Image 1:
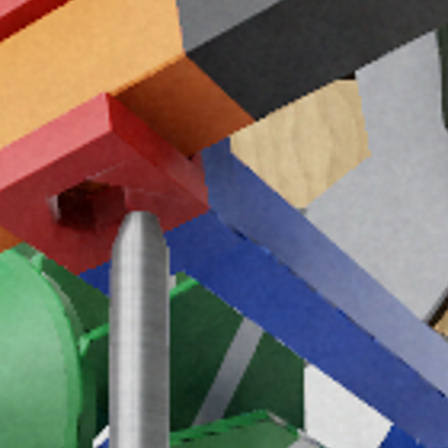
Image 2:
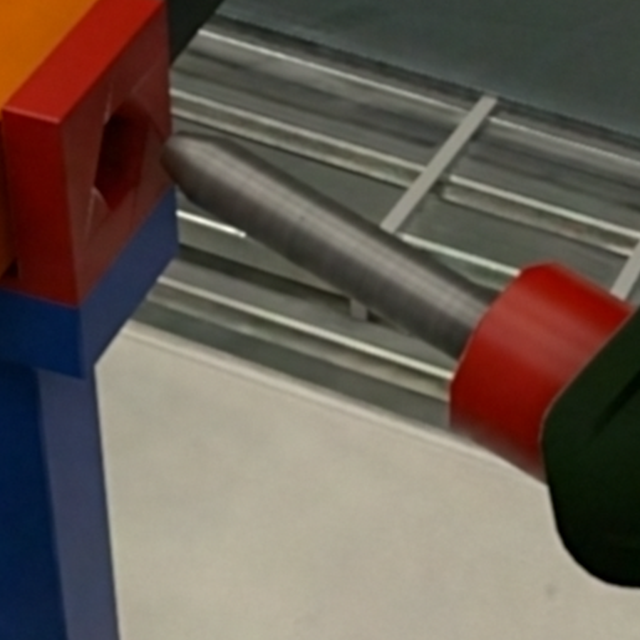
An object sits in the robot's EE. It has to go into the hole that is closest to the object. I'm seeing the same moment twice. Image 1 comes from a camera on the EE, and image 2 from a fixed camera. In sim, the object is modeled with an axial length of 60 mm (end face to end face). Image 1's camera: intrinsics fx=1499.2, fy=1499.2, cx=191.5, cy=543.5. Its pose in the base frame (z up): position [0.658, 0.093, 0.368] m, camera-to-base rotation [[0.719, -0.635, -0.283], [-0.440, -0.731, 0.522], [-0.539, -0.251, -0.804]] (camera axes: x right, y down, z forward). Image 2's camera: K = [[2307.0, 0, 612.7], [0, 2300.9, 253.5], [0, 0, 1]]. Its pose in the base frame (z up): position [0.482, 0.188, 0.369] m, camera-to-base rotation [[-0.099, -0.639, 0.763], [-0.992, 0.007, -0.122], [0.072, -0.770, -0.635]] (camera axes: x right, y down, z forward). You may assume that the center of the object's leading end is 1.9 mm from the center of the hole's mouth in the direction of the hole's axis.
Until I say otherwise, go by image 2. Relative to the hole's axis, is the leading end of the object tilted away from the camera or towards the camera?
away

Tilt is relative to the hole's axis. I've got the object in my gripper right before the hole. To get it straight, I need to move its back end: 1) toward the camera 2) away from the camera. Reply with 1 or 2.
2

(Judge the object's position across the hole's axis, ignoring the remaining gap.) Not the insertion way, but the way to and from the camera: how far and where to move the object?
4.8 mm closer to the camera

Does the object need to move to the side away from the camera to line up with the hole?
No

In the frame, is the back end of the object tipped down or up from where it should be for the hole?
down

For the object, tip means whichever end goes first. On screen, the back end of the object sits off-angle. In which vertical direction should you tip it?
Up
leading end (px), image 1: [140, 215]
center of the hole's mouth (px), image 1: [91, 208]
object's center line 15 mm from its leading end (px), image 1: [139, 357]
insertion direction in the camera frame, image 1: [-0.13, -0.92, 0.37]
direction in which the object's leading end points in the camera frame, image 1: [0.00, -0.99, 0.14]
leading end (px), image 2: [170, 147]
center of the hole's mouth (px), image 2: [121, 151]
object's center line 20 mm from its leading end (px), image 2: [372, 266]
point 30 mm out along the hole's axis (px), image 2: [484, 244]
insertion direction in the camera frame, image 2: [-0.95, -0.24, 0.18]
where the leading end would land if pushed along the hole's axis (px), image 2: [148, 141]
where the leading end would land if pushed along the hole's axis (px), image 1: [138, 199]

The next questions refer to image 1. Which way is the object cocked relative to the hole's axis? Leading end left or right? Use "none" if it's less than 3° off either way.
right
